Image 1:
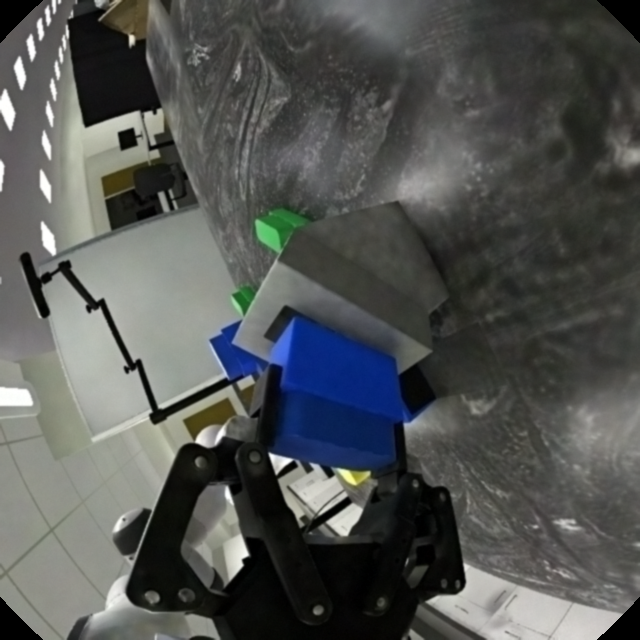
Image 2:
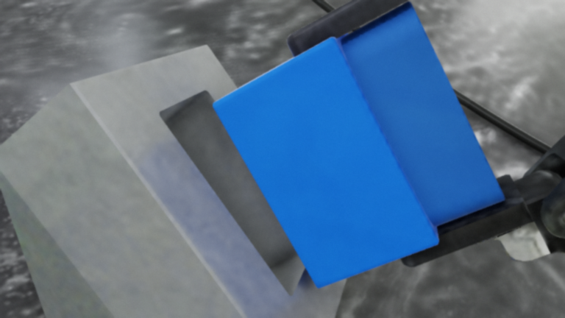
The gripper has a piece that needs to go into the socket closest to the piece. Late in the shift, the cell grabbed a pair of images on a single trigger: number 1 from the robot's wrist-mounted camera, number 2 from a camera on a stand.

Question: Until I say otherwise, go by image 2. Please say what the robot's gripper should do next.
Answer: Swing the piece's back end 5.7 deg up in the image and 4.4 deg toward the camera, pivoting on its leading end. Shift the piece 0.004 m up in the image and 0.008 m toward the camera. Then push it straight in.
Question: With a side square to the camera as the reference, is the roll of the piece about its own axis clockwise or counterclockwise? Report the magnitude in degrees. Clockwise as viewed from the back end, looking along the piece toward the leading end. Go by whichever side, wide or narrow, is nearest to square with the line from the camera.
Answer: 12.6 deg counterclockwise
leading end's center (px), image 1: (334, 354)
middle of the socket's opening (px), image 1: (322, 347)
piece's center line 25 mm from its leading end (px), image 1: (333, 393)
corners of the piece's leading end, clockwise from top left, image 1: (295, 315), (396, 358), (364, 384), (271, 349)
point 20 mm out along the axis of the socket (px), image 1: (316, 375)
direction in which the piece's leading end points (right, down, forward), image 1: [0.05, -0.70, 0.71]
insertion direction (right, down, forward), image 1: [0.17, -0.69, 0.70]
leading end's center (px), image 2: (278, 181)
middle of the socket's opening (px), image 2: (245, 186)
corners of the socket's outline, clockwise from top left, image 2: (157, 112), (206, 89), (315, 244), (291, 298)
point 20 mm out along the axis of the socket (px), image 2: (297, 154)
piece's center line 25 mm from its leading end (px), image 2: (349, 148)
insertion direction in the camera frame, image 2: [-0.78, 0.48, 0.41]
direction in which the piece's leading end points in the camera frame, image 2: [-0.85, 0.41, 0.34]
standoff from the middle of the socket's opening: 0.007 m
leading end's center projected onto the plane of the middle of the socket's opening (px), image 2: (262, 191)
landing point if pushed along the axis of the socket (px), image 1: (336, 345)
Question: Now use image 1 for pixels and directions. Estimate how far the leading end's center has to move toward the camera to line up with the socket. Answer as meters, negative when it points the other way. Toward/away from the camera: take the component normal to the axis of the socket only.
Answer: -0.004
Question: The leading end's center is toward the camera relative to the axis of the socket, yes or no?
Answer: yes
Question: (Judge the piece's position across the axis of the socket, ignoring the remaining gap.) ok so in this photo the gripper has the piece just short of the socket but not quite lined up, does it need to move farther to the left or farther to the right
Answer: farther to the left
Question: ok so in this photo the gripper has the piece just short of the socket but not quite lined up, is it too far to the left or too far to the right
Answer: too far to the right
